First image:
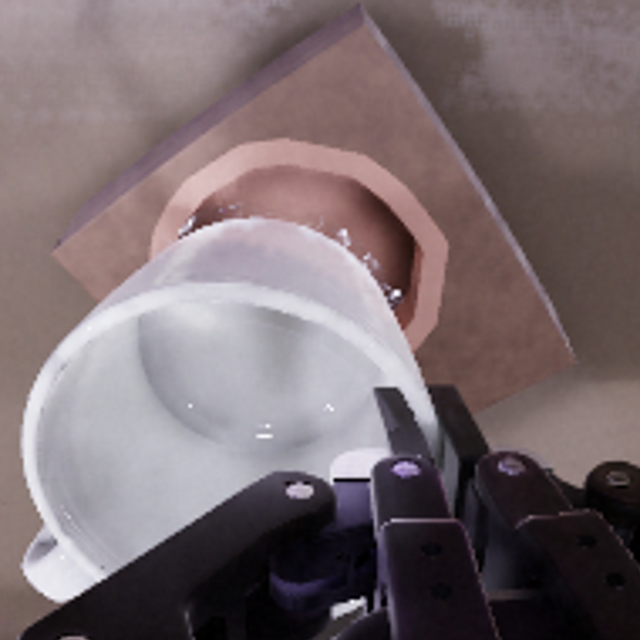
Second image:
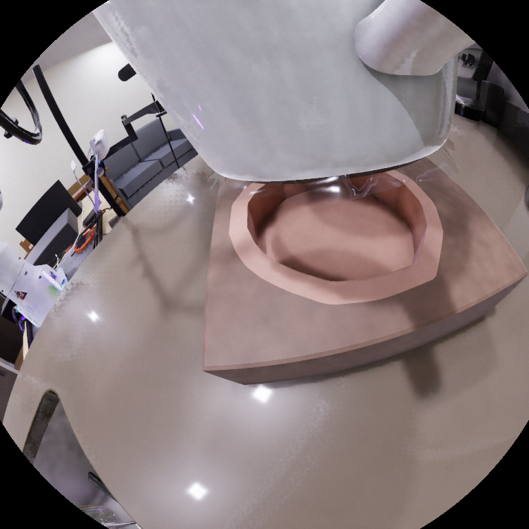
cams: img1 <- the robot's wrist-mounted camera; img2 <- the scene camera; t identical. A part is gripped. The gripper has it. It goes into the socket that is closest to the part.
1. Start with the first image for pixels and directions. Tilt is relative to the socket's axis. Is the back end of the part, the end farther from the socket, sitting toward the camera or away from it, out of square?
Toward the camera
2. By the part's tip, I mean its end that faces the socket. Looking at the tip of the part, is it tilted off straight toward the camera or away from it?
Away
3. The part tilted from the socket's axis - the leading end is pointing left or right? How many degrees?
1 deg right
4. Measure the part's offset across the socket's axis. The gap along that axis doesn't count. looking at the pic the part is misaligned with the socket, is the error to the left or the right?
to the left
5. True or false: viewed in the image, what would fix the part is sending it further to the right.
True
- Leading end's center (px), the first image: (262, 338)
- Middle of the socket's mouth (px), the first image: (296, 284)
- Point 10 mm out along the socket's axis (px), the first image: (295, 300)
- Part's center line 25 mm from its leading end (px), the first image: (253, 381)
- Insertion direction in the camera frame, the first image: [0.08, -0.63, 0.77]
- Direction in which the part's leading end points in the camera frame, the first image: [0.08, -0.52, 0.85]
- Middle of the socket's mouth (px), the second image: (339, 201)
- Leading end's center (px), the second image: (328, 134)
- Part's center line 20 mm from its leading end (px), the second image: (311, 74)
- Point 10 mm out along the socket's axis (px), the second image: (339, 181)
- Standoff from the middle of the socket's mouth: 32.9 mm
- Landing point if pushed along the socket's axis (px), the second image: (331, 212)
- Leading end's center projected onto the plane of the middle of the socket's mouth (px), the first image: (270, 281)
